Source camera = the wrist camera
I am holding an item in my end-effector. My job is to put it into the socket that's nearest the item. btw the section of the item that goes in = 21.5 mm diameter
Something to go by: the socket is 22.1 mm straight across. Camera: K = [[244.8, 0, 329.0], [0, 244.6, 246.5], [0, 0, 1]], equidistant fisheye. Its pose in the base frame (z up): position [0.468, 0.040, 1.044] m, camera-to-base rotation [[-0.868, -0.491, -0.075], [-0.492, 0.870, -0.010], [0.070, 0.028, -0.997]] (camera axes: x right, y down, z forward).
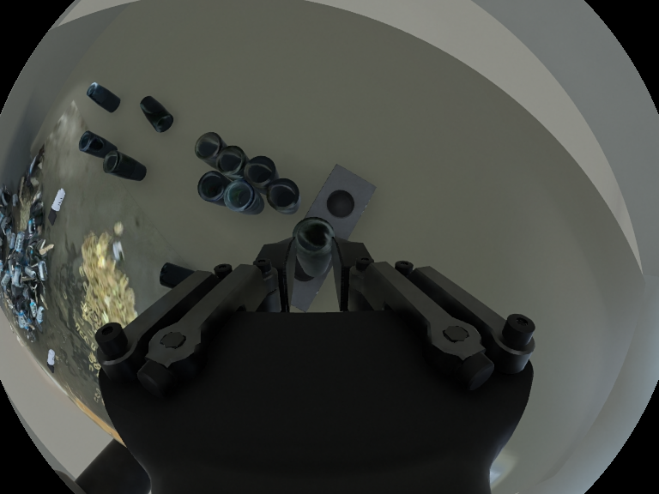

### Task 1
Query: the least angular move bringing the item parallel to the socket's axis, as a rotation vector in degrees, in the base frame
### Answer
[-21, -13, 0]
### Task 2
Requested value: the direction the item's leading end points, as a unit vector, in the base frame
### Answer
[-0.22, 0.35, -0.91]
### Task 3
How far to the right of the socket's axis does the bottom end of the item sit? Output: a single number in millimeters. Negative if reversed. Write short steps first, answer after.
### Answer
Leading end at (314, 265), socket at (304, 267)
Gap along the axis ≈ 7.2 mm
Pushed straight in, it lands at (314, 264)
Its miss has a component of 10.6 px to the right
Scale that way ≈ 1.28 px/mm
Offset = 10.6 / 1.28 = 8.3 mm
Answer: 8.3
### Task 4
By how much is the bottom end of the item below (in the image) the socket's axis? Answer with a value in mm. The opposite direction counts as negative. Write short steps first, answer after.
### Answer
Leading end at (314, 265), socket at (304, 267)
Gap along the axis ≈ 7.2 mm
Pushed straight in, it lands at (314, 264)
Its miss has a component of 3.6 px toward the top of the picture
Scale that way ≈ 1.27 px/mm
Offset = 3.6 / 1.27 = 2.8 mm
Answer: -2.8
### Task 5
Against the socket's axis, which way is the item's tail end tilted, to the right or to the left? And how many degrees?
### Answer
Left, 1 degree
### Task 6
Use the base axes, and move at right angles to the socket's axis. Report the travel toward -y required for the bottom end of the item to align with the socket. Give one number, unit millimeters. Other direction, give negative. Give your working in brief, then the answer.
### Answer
Move to the right ≈ -8.3 mm, along [-0.87, -0.49, 0.00]
Move toward the bottom of the picture ≈ 2.8 mm, along [-0.49, 0.87, 0.00]
y: -8.3 × -0.49 + 2.8 × 0.87 = 6.5 mm
Answer: -6.5
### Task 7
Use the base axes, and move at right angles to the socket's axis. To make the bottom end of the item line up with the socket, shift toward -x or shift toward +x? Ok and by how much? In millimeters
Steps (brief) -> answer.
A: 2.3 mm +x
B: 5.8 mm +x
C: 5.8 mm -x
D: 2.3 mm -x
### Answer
Move to the right ≈ -8.3 mm, along [-0.87, -0.49, 0.00]
Move toward the bottom of the picture ≈ 2.8 mm, along [-0.49, 0.87, 0.00]
x: -8.3 × -0.87 + 2.8 × -0.49 = 5.8 mm
Answer: B
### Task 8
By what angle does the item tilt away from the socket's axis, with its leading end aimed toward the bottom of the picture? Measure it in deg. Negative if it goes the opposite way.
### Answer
24
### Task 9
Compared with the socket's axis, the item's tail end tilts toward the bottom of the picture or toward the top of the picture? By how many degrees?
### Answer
Up, 24 degrees
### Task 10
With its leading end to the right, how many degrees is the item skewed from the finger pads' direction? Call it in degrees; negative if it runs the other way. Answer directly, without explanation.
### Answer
0
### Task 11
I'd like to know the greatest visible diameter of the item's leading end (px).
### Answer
25 px
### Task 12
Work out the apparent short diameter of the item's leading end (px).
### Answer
24 px
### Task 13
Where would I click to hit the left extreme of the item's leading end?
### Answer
(302, 265)
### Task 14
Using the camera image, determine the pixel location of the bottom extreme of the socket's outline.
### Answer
(304, 281)
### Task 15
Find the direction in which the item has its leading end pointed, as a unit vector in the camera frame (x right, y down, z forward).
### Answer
[-0.04, 0.39, 0.92]
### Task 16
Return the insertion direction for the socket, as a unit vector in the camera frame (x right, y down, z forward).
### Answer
[-0.07, -0.03, 1.00]
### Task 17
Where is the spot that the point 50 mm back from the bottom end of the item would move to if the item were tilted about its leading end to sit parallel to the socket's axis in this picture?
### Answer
(315, 274)
